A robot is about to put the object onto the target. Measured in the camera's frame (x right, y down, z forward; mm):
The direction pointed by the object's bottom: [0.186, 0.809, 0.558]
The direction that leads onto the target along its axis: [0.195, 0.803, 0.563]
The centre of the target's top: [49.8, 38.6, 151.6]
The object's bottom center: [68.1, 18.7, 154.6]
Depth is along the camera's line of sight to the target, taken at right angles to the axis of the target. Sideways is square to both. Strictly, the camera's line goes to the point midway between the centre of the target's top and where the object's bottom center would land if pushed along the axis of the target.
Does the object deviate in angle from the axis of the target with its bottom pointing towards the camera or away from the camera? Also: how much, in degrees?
1° towards

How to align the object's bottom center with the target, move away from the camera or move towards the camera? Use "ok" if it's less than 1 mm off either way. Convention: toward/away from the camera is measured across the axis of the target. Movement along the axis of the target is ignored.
Towards

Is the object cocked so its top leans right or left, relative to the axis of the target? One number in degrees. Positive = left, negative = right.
0

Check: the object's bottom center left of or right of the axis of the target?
Right
